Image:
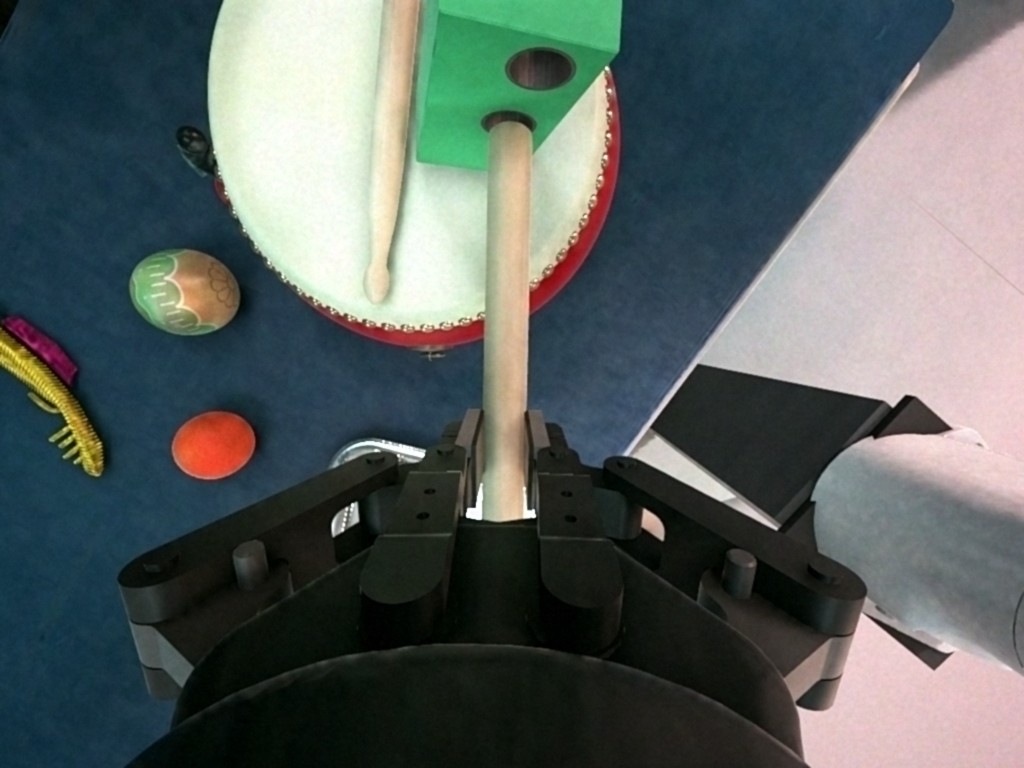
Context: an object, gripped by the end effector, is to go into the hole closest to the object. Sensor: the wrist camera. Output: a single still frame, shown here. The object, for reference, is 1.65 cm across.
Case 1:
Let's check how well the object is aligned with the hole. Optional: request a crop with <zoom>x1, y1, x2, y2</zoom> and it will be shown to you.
<zoom>390, 60, 610, 280</zoom>
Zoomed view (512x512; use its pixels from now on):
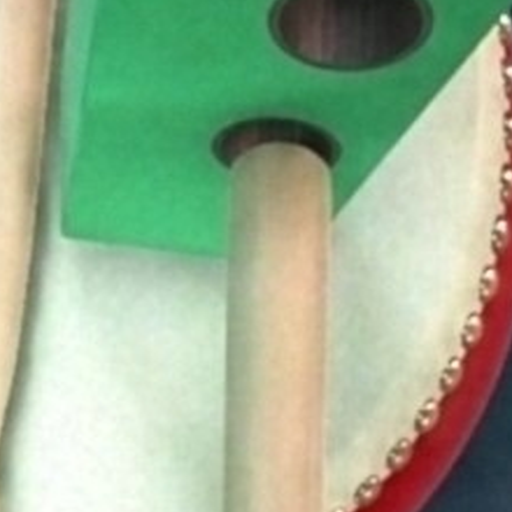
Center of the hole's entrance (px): [276, 150]
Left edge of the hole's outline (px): [219, 148]
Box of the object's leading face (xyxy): [234, 134, 326, 188]
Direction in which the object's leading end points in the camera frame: [0.02, -1.00, -0.03]
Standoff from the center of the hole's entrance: 5 mm
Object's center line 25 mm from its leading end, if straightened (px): [276, 325]
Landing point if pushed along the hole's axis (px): [281, 127]

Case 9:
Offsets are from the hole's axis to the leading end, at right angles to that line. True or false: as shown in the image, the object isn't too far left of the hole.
True

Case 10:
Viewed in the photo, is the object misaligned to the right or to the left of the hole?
Right

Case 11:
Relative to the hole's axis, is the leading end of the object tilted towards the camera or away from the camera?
Away

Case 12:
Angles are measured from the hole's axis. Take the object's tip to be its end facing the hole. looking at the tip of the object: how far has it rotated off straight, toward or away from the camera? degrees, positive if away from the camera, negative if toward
+6°

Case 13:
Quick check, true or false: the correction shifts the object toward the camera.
False
